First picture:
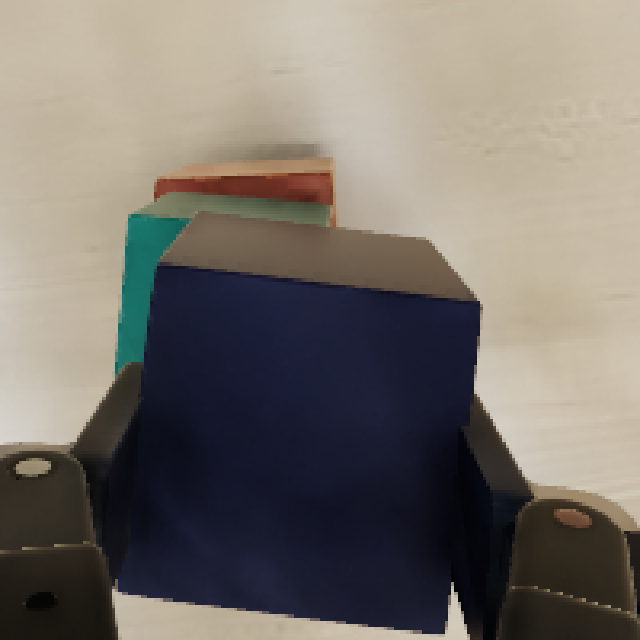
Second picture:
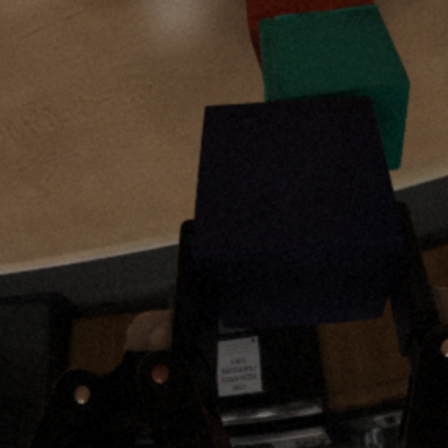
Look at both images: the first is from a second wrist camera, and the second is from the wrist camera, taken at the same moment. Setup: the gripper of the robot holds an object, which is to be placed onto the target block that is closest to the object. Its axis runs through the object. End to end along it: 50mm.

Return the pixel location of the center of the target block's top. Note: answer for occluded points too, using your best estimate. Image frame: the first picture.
[222, 325]
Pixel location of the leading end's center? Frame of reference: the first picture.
[299, 341]
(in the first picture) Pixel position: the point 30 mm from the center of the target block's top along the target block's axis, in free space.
[197, 371]
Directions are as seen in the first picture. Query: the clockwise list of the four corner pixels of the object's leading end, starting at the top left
[197, 210], [430, 238], [403, 473], [168, 444]
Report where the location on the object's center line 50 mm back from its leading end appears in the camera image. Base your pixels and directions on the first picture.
[300, 447]
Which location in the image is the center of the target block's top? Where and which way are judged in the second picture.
[340, 139]
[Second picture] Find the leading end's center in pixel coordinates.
[291, 154]
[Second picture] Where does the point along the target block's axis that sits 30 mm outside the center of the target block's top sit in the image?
[357, 213]
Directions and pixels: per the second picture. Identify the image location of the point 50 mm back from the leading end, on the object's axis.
[300, 294]
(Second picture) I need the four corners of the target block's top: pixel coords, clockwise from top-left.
[264, 101], [411, 81], [401, 170], [279, 188]
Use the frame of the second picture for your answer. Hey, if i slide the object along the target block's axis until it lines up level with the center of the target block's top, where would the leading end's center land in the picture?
[289, 145]
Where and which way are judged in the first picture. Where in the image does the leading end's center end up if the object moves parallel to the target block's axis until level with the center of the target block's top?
[300, 335]
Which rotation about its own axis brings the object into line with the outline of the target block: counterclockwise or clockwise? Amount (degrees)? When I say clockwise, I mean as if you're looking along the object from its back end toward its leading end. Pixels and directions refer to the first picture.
counterclockwise, 3 deg
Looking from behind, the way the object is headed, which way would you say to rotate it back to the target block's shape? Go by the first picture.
Counterclockwise.
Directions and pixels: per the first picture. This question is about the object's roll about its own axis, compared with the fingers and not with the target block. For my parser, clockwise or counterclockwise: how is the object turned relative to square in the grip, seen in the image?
clockwise
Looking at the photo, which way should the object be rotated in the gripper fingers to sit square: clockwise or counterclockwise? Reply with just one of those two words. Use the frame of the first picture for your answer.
counterclockwise
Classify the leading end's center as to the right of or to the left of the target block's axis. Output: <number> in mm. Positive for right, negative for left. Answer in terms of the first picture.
17
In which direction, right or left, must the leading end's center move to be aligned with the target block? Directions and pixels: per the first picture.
left
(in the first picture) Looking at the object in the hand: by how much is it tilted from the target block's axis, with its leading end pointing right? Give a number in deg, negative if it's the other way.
-3
